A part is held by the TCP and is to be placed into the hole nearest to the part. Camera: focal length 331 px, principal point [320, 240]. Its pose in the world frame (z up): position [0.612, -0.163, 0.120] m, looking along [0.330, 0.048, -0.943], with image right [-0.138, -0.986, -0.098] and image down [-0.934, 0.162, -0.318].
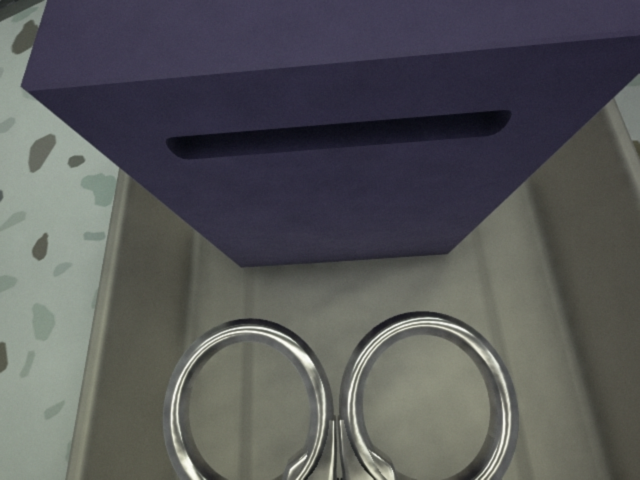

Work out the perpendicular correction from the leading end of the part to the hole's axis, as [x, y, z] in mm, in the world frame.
[-0.2, -2.5, 7.8]
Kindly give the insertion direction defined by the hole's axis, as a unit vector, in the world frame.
[1.00, -0.09, 0.00]
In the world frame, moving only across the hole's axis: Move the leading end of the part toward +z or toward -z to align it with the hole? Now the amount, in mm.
+z, 8 mm
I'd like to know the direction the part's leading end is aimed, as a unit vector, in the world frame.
[0.99, -0.11, 0.11]
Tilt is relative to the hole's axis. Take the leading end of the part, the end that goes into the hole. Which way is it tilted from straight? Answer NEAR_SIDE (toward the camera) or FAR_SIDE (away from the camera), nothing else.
NEAR_SIDE
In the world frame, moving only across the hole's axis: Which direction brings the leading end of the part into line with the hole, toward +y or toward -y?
-y
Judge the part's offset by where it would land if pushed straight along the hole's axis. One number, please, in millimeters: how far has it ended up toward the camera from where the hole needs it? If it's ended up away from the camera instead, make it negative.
-8 mm
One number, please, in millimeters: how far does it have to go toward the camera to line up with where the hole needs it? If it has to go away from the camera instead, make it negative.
+8 mm
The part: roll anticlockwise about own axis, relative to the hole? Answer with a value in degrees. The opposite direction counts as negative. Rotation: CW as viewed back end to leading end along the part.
-1
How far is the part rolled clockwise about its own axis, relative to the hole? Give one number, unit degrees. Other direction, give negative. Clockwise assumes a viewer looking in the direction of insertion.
1
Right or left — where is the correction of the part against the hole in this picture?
Right
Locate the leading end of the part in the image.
[332, 314]
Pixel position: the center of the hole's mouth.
[334, 136]
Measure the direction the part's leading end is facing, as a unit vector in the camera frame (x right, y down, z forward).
[-0.04, -0.98, 0.22]
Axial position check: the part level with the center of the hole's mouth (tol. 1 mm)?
no
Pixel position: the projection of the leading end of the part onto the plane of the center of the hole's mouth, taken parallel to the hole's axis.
[323, 162]
